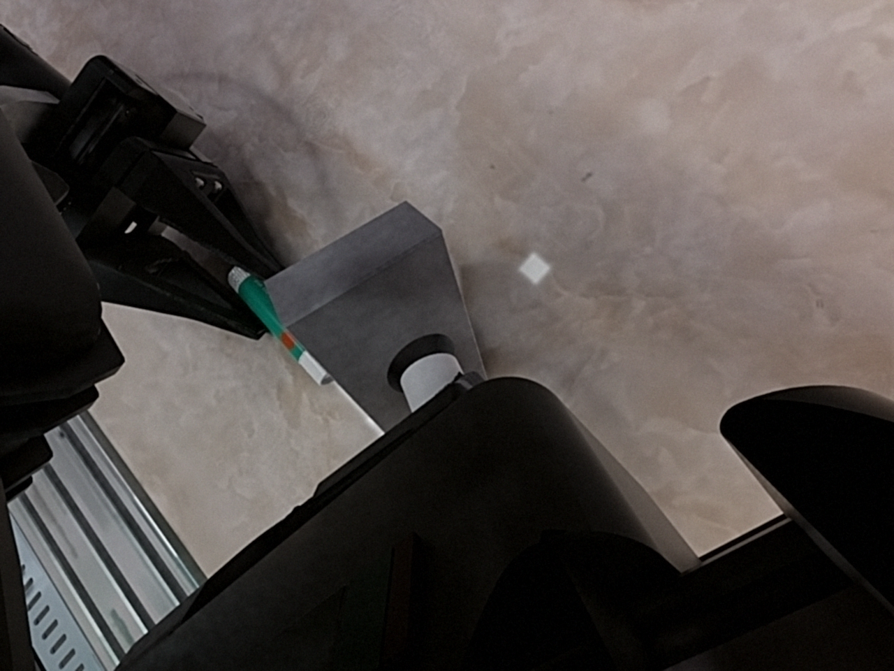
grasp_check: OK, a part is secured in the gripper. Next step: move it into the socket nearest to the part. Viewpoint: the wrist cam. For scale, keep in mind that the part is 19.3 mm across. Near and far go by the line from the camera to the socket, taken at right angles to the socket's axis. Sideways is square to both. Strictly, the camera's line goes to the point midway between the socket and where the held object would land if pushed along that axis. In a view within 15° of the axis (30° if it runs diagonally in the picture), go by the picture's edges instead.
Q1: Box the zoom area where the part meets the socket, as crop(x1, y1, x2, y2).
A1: crop(330, 280, 470, 420)
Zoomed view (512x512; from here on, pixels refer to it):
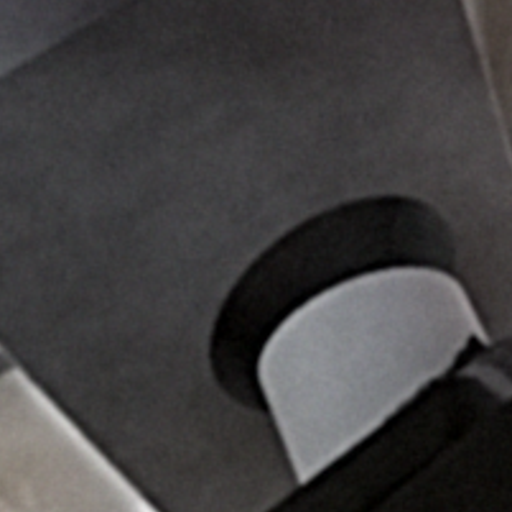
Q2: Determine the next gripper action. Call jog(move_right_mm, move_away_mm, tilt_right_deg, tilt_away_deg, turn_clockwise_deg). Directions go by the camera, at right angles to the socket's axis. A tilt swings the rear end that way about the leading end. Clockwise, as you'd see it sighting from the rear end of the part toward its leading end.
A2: jog(-0.2, 0.0, 11, -4, 0)
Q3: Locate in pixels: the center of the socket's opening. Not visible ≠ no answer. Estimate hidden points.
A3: [337, 308]
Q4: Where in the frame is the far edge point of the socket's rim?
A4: [384, 371]
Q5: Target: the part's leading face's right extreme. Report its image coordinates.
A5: [461, 289]
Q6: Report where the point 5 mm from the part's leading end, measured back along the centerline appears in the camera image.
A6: [384, 386]
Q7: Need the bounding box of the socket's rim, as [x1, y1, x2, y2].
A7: [209, 195, 455, 411]
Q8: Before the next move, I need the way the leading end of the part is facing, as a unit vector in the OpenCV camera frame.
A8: [-0.38, -0.73, 0.57]
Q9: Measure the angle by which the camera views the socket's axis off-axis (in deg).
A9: 53°
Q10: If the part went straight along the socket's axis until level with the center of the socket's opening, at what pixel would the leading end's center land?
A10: [339, 307]
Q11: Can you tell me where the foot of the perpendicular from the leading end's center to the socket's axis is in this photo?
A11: [362, 341]
